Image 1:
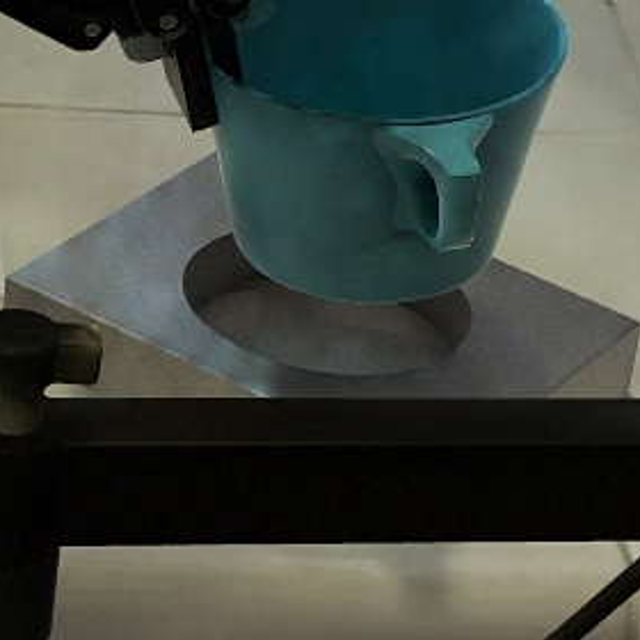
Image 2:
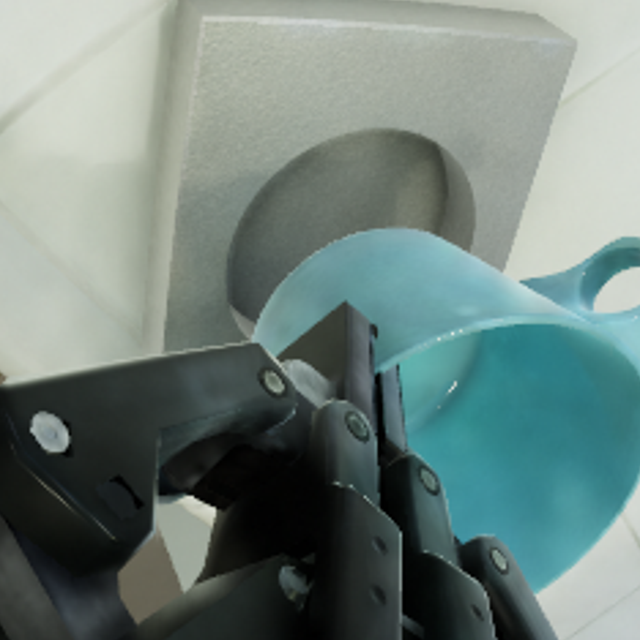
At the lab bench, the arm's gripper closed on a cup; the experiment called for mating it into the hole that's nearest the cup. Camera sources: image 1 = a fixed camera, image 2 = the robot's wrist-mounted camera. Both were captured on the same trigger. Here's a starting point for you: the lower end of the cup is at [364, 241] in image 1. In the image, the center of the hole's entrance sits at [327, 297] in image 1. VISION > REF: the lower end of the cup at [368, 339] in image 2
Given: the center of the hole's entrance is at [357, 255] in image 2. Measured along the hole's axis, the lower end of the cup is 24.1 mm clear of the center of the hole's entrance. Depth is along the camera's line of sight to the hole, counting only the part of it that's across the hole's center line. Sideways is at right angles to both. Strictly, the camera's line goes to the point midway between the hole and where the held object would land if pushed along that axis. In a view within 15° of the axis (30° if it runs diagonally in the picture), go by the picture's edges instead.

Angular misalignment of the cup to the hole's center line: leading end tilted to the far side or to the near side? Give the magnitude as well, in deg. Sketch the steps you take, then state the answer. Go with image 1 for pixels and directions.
If it were straight, the cup would be seen about 60° from end-on
It's seen about 59° from end-on
Its rear end leans 60 - 59 = 1° to the near side, so its leading end points to the far side
Final answer: 1° to the far side
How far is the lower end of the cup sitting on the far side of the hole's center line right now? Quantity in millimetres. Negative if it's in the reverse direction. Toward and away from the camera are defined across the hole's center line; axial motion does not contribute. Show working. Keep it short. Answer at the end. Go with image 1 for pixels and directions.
Image 1: leading end at [364, 241], hole at [327, 297]
Image 2: leading end at [368, 339], hole at [357, 255]
Let g be the gap along the axis, d the offset away from image 1's camera, and s the offset to the right in image 1
s ≈ 7.3 mm
In image 1 it looks 15.9 mm out along the axis: 0.86 g + 0.51 d = 15.9
In image 2 it looks -10.7 mm across the axis (right is positive): 0.98 d - 0.21 s = -10.7
Solving: g = 24.0 mm, d = -9.4 mm
Final answer: -9.4
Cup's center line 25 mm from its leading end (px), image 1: [368, 159]
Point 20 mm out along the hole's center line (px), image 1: [337, 233]
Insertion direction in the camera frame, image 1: [-0.14, 0.81, 0.56]
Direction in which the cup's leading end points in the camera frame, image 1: [-0.06, 0.81, 0.58]
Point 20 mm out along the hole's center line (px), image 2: [386, 295]
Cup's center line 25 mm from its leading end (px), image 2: [405, 393]
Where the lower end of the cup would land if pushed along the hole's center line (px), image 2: [334, 289]
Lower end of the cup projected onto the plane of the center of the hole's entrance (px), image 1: [352, 319]
